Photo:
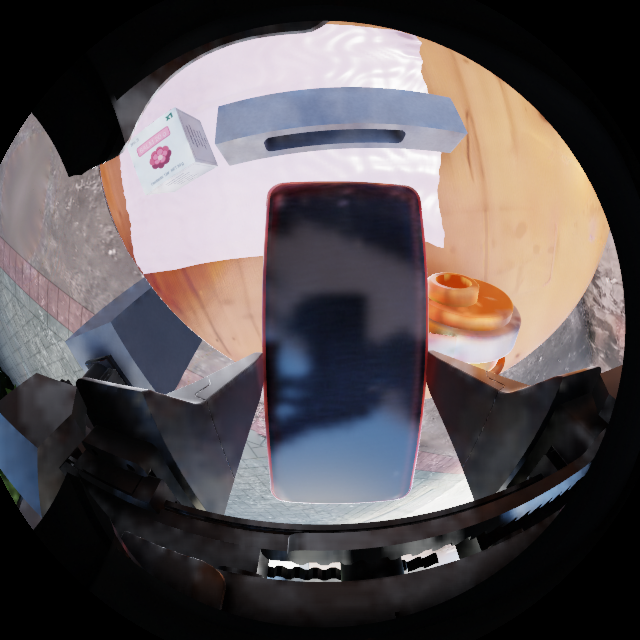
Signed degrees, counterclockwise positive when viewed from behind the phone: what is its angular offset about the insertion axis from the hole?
+2
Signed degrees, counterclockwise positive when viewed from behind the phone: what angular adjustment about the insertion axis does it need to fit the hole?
-2
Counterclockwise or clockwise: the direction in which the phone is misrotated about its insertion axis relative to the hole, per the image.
counterclockwise
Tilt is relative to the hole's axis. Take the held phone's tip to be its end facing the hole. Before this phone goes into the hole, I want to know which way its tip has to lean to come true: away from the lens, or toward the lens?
Toward the lens
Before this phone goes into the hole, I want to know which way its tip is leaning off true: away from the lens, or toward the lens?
Away from the lens
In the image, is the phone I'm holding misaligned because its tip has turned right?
Yes
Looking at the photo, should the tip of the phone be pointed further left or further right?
It should be pointed further left.
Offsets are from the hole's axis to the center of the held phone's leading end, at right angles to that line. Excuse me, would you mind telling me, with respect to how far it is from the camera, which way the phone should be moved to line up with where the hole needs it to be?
Nearer the camera
